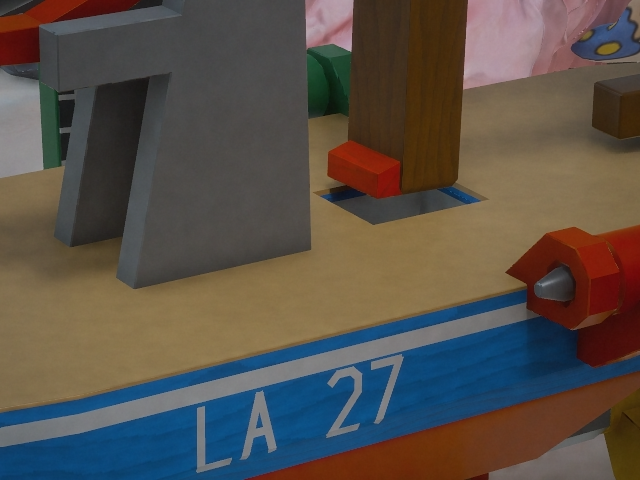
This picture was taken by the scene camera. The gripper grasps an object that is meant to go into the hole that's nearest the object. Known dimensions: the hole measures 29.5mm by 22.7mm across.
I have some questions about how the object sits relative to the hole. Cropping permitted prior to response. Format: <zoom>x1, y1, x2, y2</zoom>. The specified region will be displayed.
<zoom>220, 0, 540, 320</zoom>
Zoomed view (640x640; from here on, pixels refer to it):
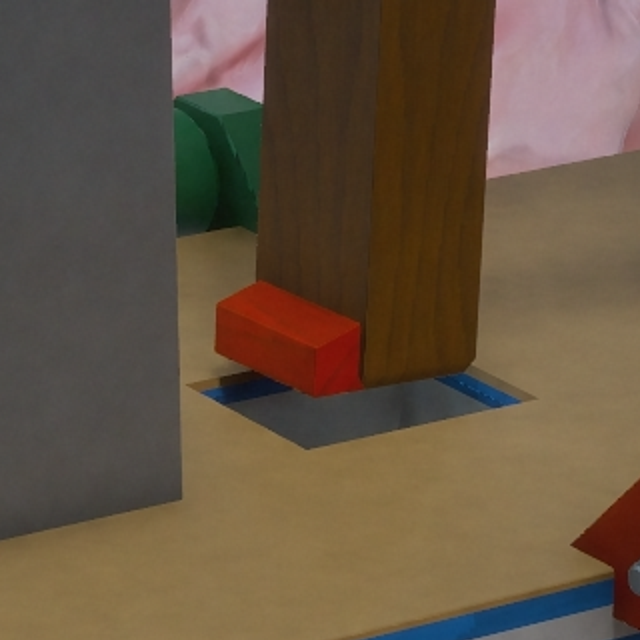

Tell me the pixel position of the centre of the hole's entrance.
(361, 391)

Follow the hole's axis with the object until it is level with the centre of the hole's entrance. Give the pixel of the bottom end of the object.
(340, 385)

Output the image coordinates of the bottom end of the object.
(340, 363)

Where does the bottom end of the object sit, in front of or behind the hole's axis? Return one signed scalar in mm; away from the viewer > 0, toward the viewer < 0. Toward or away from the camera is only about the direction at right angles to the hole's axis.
+2

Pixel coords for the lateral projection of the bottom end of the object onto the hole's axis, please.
(362, 369)

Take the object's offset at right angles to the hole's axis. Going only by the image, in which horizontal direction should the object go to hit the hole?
Rightward

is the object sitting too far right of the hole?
no

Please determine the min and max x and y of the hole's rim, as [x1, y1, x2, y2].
[187, 337, 536, 449]

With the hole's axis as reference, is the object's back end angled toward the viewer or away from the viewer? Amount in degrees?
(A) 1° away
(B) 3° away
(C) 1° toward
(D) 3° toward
B

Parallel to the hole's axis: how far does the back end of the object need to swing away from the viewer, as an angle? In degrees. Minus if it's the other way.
-3

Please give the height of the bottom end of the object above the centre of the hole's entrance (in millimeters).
3
